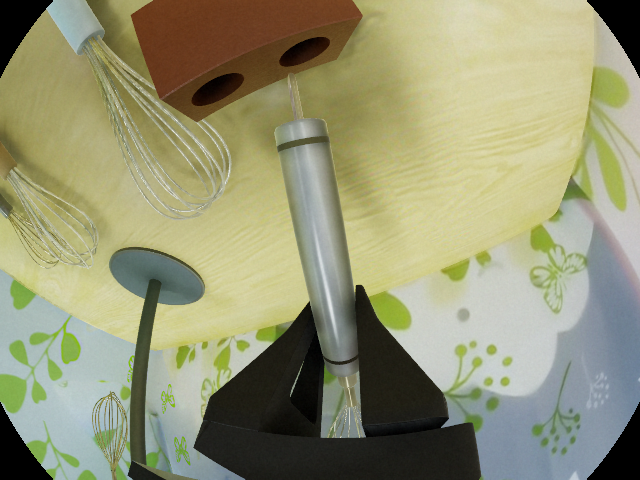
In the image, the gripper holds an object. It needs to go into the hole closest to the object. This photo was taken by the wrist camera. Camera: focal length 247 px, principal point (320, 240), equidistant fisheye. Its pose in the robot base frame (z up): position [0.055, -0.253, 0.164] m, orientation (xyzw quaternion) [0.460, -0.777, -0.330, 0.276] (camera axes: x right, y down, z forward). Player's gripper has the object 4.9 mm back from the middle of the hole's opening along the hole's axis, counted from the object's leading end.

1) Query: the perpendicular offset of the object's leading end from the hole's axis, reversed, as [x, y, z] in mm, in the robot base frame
[0.8, -8.7, 1.3]
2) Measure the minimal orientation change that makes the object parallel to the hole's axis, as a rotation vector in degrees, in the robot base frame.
[7, -5, 12]
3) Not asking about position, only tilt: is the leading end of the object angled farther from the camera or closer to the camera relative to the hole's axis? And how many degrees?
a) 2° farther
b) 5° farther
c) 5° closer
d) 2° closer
b
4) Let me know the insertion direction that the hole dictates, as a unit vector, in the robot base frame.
[0.86, 0.00, -0.52]
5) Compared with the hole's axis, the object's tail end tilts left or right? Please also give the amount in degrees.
Left, 15°
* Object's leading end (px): (290, 74)
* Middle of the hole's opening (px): (304, 52)
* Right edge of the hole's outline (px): (330, 41)
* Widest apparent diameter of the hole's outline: 55 px
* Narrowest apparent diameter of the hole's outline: 20 px
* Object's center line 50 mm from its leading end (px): (314, 201)
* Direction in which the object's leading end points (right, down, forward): [-0.18, -0.95, -0.27]
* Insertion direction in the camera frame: [-0.43, -0.85, -0.30]
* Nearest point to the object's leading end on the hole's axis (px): (310, 62)
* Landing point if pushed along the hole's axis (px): (284, 64)
